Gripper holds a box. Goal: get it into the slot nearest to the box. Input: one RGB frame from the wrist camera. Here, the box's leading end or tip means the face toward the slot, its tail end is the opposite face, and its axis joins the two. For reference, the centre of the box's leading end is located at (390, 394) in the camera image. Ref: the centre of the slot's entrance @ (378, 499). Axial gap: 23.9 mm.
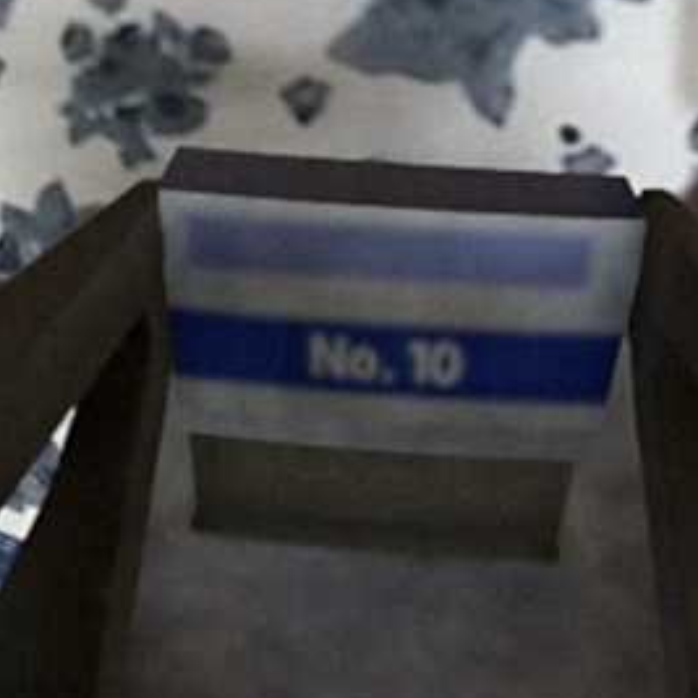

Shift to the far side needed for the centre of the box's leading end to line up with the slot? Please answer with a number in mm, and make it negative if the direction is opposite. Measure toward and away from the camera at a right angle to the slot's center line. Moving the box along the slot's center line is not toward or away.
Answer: 3
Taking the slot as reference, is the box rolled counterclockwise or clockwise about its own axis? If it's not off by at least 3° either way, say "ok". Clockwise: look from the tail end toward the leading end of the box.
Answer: ok
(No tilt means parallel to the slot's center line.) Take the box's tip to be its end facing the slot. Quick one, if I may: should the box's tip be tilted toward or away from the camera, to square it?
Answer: Away
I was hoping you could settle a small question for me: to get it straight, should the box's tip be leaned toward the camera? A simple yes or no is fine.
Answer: No
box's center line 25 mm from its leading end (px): (403, 205)
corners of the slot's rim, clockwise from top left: (188, 431), (575, 460), (587, 561), (163, 530)
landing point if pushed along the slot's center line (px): (379, 515)
